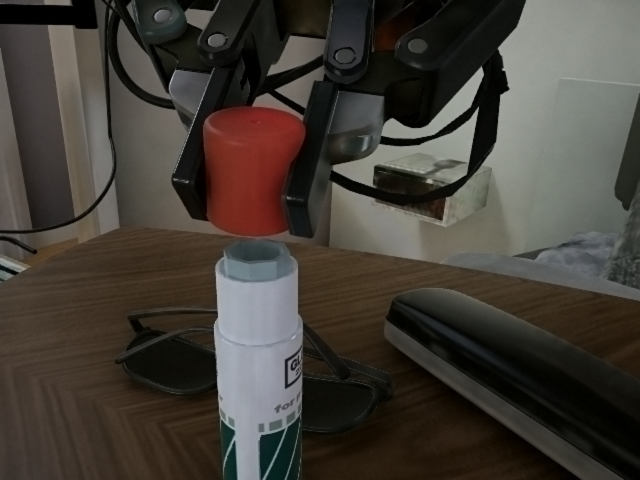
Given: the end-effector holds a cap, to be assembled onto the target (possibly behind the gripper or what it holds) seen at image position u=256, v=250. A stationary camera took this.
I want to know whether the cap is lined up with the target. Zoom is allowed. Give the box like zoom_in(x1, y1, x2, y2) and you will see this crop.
zoom_in(120, 80, 360, 320)
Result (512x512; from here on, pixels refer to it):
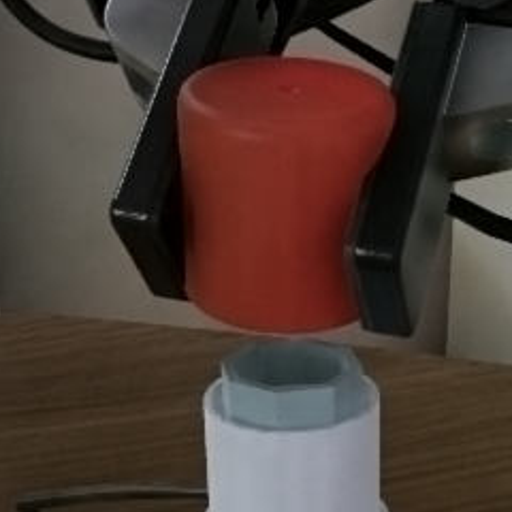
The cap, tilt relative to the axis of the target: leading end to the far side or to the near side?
Far side
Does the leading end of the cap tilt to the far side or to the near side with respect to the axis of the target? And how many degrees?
10° to the far side
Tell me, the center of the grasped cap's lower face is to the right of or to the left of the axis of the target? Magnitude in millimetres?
0.2 mm left
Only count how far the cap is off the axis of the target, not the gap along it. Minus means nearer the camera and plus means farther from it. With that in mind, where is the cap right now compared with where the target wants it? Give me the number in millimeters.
+2.4 mm
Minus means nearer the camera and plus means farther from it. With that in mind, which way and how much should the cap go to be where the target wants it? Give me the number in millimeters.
-2.4 mm
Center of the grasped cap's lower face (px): (287, 282)
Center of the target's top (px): (291, 363)
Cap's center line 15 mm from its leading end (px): (287, 177)
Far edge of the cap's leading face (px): (286, 237)
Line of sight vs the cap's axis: 61°
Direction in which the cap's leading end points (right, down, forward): [-0.07, 0.85, 0.52]
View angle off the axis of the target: 67°
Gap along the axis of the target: 10.4 mm
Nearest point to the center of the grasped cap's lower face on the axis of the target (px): (289, 289)
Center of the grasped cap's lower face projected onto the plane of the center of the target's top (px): (289, 356)
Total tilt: 10°
